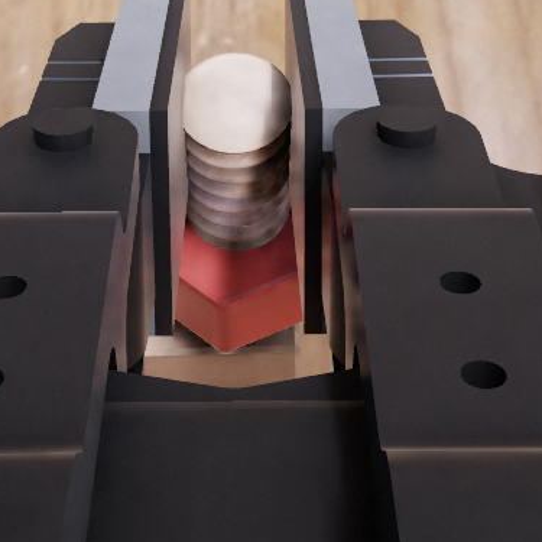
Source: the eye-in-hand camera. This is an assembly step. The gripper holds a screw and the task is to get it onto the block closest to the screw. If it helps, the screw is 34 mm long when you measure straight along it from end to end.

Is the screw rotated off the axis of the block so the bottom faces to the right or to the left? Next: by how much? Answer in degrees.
Left, 1°
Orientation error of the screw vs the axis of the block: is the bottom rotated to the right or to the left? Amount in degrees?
Left, 1°
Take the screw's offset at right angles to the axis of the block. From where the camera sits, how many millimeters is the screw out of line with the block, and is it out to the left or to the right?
7.2 mm, to the right
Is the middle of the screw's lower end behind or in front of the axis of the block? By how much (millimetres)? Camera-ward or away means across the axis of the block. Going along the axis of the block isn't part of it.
In front, 5.4 mm
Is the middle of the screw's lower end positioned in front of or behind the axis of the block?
In front
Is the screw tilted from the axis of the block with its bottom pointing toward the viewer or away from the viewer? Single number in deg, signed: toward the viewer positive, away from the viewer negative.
-1
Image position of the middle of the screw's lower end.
(237, 254)
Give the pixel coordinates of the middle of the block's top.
(176, 238)
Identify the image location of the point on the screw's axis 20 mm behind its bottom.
(236, 166)
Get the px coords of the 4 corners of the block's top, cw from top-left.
(66, 138), (292, 131), (301, 350), (46, 357)
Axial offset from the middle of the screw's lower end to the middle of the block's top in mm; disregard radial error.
4.2 mm
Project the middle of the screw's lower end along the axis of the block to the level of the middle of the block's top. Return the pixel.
(238, 270)
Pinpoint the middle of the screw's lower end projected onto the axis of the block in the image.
(174, 220)
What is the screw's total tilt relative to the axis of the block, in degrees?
2°
